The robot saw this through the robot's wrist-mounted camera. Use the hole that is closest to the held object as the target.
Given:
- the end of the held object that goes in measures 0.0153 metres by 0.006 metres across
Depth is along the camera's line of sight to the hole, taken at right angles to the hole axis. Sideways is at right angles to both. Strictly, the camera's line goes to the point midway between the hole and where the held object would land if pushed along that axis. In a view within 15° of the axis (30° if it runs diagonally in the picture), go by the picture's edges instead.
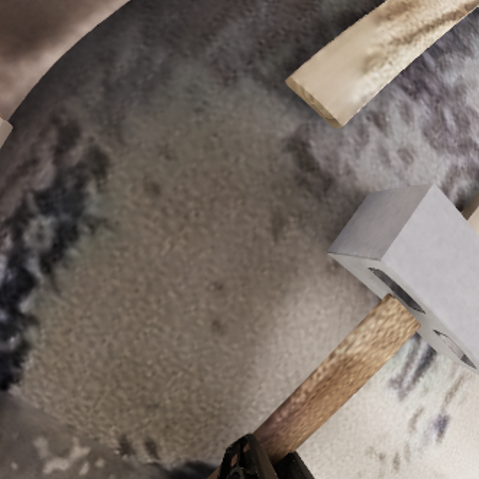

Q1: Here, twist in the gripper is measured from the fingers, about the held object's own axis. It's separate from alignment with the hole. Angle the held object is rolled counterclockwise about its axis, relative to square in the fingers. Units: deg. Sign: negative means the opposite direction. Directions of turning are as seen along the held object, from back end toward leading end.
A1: +2
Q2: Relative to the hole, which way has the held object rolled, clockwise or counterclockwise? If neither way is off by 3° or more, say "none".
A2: clockwise
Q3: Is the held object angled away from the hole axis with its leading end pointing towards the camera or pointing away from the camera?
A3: towards
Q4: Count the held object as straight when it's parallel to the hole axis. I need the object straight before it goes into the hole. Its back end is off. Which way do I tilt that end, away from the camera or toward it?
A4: Toward the camera.
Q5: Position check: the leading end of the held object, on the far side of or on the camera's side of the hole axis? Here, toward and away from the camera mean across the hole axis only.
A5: far side
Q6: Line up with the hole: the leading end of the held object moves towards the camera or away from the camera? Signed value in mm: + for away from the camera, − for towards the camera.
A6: -4.6
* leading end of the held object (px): [406, 309]
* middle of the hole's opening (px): [398, 290]
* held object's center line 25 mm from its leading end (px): [350, 367]
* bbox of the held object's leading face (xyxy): [388, 292, 422, 325]
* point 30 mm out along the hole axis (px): [338, 373]
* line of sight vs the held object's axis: 89°
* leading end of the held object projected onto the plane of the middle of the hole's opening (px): [410, 303]
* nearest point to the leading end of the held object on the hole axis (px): [394, 296]
